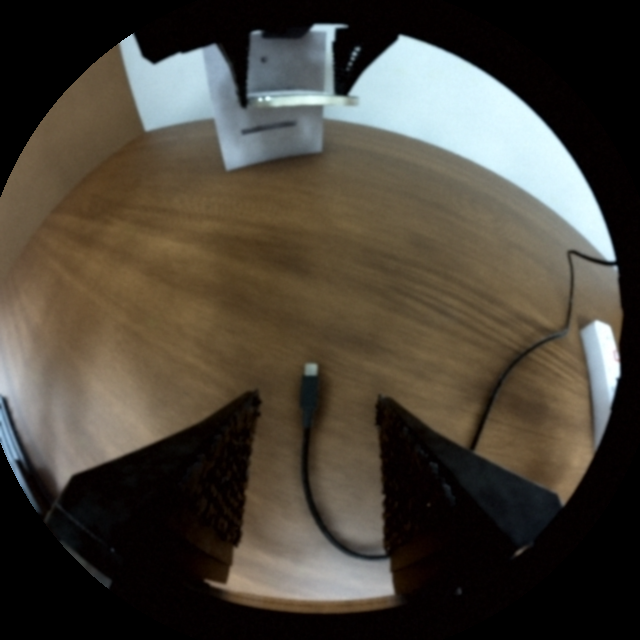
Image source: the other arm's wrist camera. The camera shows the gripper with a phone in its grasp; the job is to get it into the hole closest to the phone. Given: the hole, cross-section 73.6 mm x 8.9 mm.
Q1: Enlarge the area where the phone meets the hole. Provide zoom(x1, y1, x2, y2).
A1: zoom(220, 50, 350, 180)
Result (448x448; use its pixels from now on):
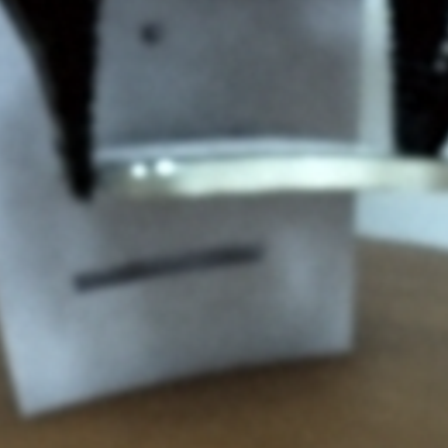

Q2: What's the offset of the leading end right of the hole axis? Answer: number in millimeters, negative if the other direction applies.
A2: -1.5

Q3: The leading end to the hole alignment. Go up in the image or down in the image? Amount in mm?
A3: Down, 0.3 mm

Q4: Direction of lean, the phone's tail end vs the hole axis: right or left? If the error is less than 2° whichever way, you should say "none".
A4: none

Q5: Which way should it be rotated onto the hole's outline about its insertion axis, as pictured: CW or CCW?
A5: CCW

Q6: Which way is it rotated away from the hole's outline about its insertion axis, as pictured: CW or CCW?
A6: CW

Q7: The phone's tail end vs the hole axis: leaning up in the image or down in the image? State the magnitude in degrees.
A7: Up, 6°

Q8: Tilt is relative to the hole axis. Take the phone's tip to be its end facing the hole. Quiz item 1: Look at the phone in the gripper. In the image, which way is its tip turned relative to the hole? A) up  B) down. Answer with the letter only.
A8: B
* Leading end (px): (156, 152)
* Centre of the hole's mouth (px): (160, 151)
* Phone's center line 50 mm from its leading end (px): (187, 154)
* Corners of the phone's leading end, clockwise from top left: (62, 154), (247, 137), (247, 154), (64, 173)
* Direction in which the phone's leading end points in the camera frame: [-0.37, -0.79, 0.49]
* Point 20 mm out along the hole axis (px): (171, 158)

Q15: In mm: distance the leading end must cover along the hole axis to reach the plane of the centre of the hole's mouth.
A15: Unclear from nearly end-on: roughly 0 to 26 mm. A side view would help.
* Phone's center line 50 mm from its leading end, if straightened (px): (185, 169)
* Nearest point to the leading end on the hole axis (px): (161, 152)
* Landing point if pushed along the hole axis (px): (156, 151)
